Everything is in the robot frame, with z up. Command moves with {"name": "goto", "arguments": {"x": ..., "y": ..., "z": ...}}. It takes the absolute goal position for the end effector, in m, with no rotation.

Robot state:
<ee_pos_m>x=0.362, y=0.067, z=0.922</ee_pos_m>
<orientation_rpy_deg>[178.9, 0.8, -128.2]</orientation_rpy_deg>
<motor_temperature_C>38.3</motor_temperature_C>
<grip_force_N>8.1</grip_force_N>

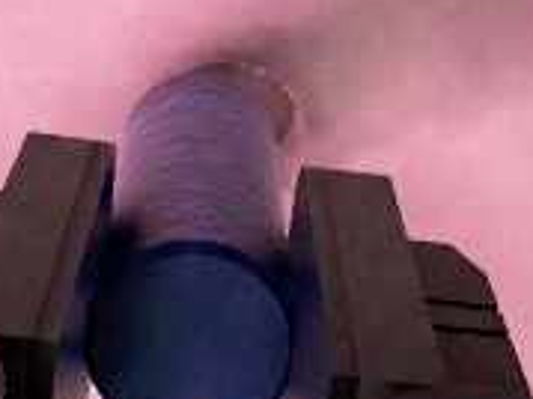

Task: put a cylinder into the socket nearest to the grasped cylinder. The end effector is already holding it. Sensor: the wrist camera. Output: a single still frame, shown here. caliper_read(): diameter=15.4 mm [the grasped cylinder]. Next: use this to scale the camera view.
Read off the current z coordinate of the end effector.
0.922
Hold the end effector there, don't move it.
{"name": "goto", "arguments": {"x": 0.362, "y": 0.067, "z": 0.922}}
